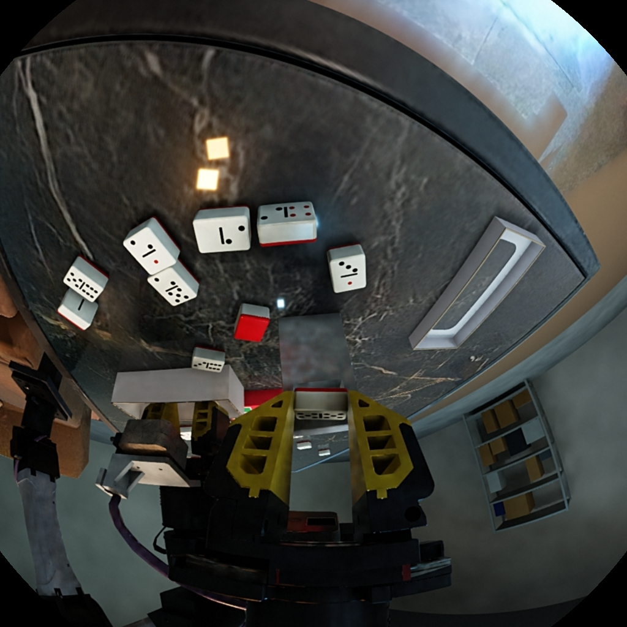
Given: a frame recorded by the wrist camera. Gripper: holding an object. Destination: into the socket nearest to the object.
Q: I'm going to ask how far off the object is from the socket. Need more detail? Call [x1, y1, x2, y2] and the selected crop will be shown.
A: [250, 340, 390, 480]
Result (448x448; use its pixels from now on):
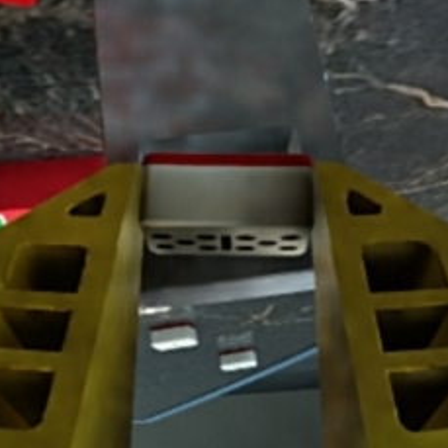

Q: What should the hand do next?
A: Swing the object's tail end 3° right and 4° farther from the camera, pivoting on its leading end. Roll it 9° counterclockwise, as seen from its tail end. Move the object 2.3 mm left and 14.6 mm farther from the camera. Then guide it straight in.

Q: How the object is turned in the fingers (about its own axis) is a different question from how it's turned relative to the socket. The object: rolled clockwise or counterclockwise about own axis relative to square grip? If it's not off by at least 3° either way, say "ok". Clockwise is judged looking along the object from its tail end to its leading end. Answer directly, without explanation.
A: ok
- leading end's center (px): [227, 222]
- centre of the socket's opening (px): [223, 171]
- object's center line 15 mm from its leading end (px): [226, 200]
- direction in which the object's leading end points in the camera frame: [0.04, 0.58, 0.82]
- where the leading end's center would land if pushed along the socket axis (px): [225, 239]
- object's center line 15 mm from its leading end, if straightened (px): [232, 194]
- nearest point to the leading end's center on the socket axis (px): [226, 151]
